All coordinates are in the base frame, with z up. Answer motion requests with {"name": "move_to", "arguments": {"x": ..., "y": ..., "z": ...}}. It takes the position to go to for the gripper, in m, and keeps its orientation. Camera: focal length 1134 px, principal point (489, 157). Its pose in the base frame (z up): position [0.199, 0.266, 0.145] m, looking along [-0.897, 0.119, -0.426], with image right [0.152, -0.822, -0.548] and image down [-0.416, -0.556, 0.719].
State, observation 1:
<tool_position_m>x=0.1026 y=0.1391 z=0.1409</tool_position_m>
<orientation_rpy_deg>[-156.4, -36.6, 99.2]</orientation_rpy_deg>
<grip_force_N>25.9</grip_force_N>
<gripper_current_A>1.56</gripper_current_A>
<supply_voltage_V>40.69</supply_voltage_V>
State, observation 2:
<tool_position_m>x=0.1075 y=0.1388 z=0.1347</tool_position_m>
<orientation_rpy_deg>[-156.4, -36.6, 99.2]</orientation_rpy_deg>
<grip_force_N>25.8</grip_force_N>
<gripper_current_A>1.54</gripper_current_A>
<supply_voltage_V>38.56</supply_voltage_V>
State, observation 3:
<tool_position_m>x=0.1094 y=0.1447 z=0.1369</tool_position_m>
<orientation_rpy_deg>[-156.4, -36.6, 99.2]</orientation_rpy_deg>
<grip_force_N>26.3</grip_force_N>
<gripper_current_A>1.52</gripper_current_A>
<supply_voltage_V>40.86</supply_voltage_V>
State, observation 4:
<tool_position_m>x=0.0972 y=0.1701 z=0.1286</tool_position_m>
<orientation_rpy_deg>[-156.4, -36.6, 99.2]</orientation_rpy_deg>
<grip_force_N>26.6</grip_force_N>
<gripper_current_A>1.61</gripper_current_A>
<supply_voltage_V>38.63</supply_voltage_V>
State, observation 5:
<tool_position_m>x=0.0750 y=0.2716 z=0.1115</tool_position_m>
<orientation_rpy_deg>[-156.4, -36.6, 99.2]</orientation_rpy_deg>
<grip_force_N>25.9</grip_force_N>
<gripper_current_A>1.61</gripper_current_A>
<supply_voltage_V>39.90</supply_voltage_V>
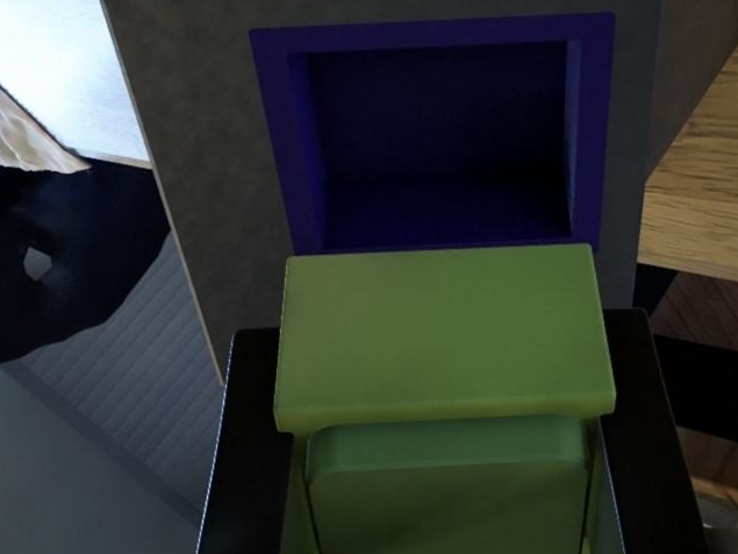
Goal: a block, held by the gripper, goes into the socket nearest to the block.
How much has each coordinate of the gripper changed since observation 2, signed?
x=-0.0325 y=0.1328 z=-0.0232
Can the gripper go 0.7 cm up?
{"name": "move_to", "arguments": {"x": 0.0750, "y": 0.2716, "z": 0.1185}}
